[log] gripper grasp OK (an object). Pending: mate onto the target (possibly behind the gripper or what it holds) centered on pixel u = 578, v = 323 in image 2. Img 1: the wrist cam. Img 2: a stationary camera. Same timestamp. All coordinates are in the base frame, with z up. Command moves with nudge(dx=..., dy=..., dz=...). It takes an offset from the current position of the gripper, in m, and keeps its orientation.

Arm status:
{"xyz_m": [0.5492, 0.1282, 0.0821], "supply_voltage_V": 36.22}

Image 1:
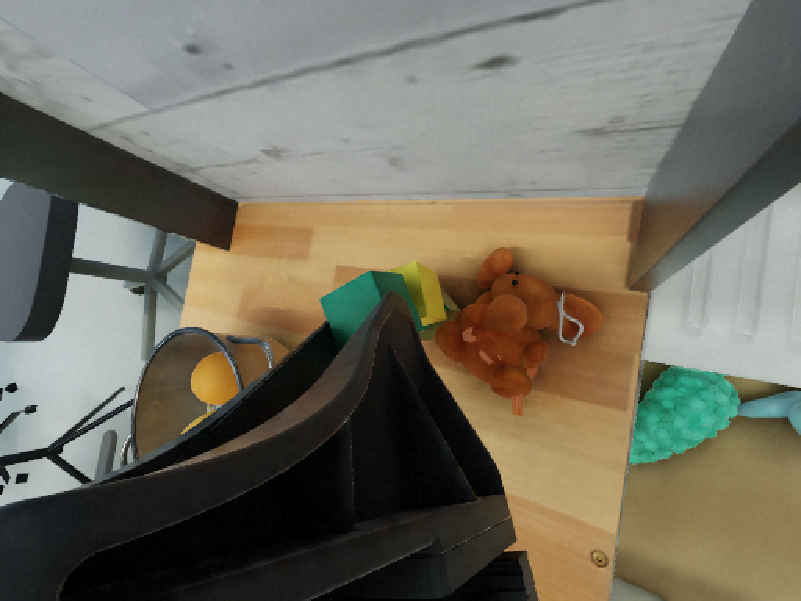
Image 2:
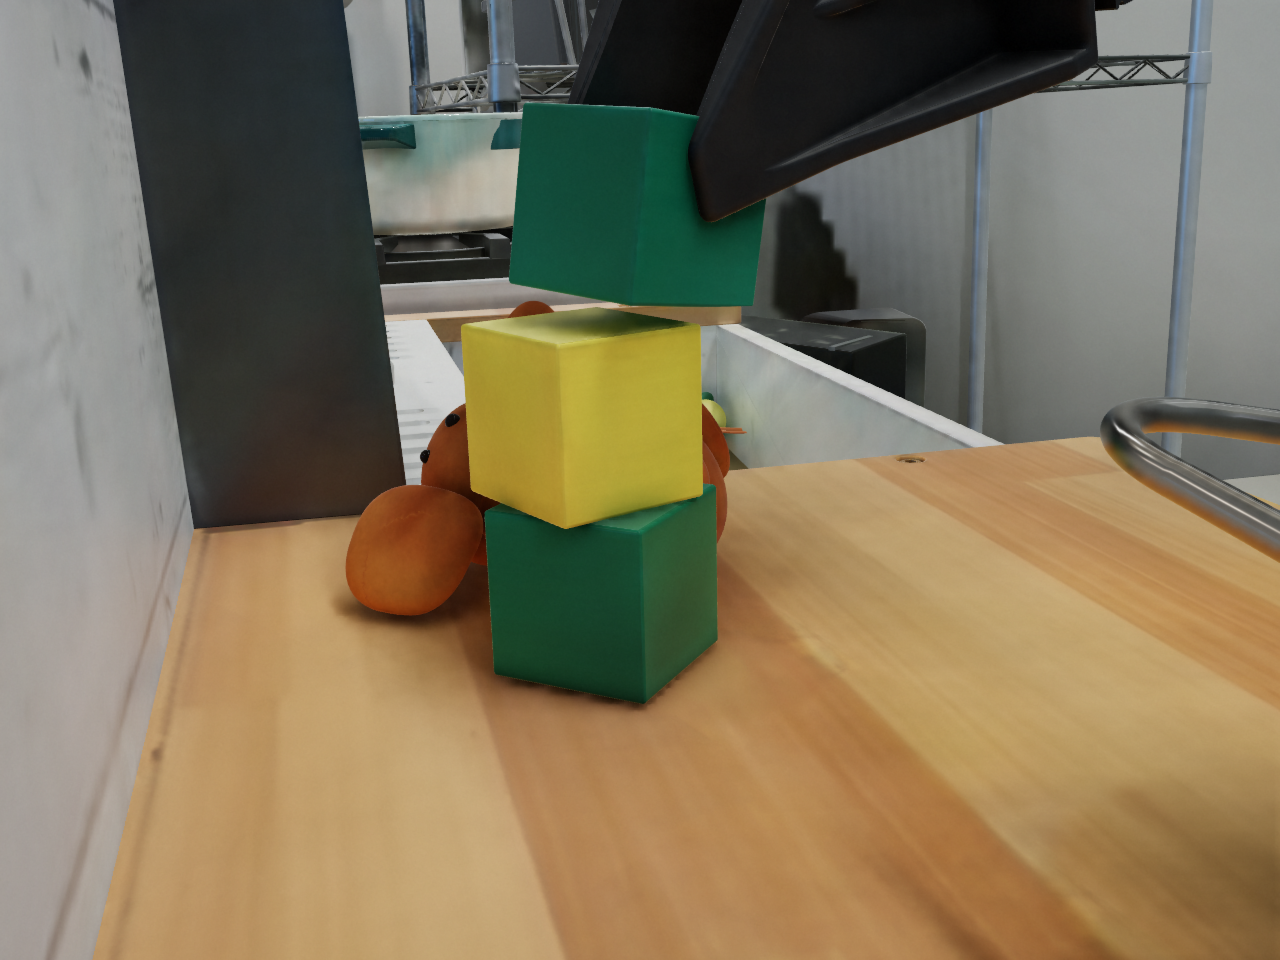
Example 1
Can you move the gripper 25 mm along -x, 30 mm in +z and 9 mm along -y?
nudge(dx=-0.0250, dy=-0.0090, dz=0.0300)
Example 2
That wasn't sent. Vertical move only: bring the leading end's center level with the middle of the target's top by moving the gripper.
nudge(dx=0.0000, dy=0.0000, dz=-0.0039)
